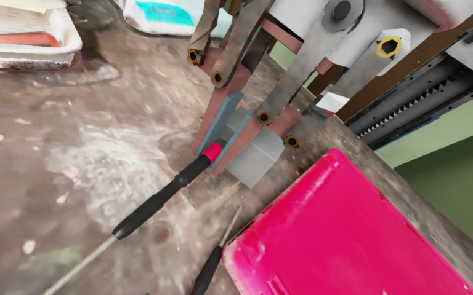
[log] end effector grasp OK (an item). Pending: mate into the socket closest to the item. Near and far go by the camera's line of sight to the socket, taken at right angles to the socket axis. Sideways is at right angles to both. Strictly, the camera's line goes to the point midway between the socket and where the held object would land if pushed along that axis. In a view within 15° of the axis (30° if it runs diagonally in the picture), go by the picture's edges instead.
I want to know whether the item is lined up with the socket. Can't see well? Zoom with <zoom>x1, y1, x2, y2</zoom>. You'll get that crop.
<zoom>160, 100, 260, 200</zoom>
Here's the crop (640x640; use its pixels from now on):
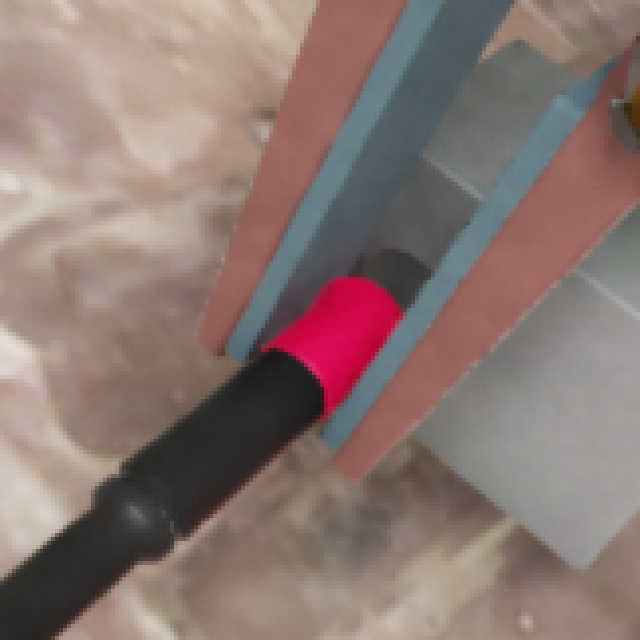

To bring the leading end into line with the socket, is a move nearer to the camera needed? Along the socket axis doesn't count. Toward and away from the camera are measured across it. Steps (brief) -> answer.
Leading end at (368, 319), socket at (406, 296)
Gap along the axis ≈ 9.4 mm
Pushed straight in, it lands at (408, 285)
Its miss has a component of 8.7 px nearer to the camera
Scale that way ≈ 4.51 px/mm
Offset = 8.7 / 4.51 = 1.9 mm
Final answer: no

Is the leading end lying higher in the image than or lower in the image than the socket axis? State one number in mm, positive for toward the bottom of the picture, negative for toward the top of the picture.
-1.0
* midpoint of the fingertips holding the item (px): (329, 357)
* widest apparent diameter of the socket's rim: 108 px
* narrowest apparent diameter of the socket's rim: 69 px
